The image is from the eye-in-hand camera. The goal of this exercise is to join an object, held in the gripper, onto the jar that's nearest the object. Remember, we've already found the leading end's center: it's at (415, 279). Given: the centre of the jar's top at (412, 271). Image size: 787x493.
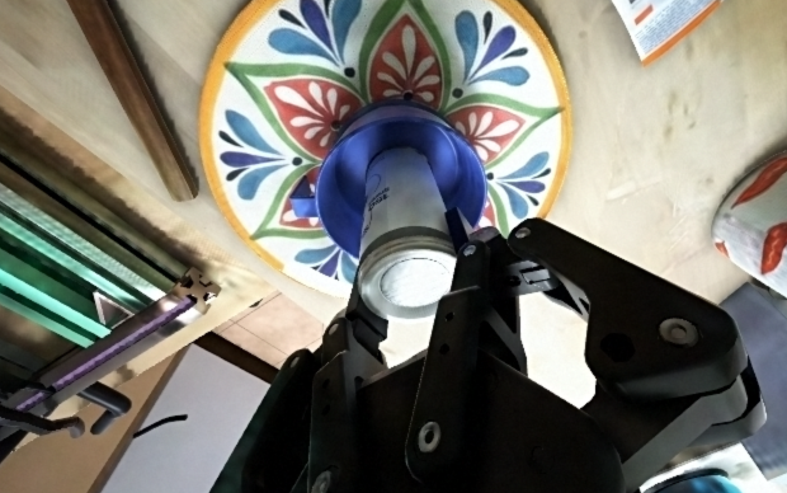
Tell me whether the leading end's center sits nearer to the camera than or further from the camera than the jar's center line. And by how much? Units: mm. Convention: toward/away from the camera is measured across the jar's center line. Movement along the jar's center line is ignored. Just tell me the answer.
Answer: nearer, 0.3 mm
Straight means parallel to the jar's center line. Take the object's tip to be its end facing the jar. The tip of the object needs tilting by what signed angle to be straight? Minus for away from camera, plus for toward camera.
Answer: -5.2°
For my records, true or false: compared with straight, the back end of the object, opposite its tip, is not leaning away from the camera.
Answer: False
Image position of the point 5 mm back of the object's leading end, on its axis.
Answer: (416, 288)
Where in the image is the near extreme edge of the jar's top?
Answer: (406, 226)
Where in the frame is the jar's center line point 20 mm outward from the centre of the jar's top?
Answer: (417, 305)
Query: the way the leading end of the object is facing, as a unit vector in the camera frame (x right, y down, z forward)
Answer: [-0.11, -0.55, 0.83]
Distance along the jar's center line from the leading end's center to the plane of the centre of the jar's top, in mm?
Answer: 5.6 mm
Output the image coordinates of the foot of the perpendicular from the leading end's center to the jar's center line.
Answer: (414, 280)
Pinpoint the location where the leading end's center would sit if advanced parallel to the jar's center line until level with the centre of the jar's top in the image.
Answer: (414, 270)
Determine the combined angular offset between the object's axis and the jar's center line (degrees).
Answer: 5.3°
